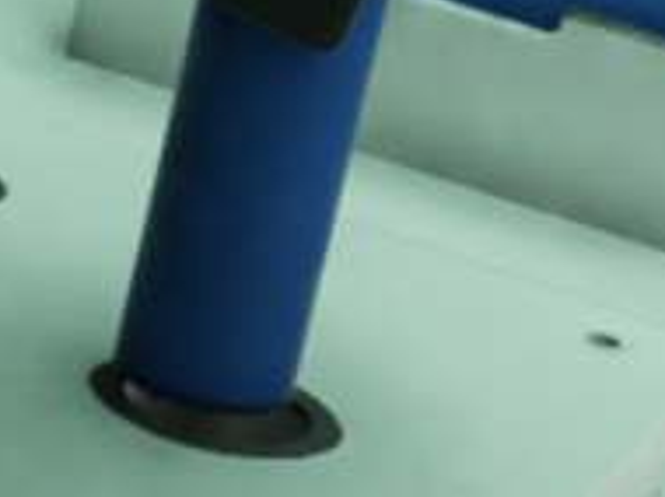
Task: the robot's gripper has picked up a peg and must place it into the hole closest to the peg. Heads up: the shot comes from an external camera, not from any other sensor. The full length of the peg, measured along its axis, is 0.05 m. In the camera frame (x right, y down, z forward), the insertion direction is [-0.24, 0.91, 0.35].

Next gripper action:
Shift the peg 1.9 mm to the right. Then guide it straight in.

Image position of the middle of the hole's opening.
(218, 405)

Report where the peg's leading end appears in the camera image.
(201, 380)

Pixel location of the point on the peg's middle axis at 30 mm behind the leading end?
(277, 61)

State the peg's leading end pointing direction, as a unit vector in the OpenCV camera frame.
[-0.24, 0.91, 0.35]

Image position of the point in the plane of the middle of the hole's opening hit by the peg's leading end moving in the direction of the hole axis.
(197, 398)
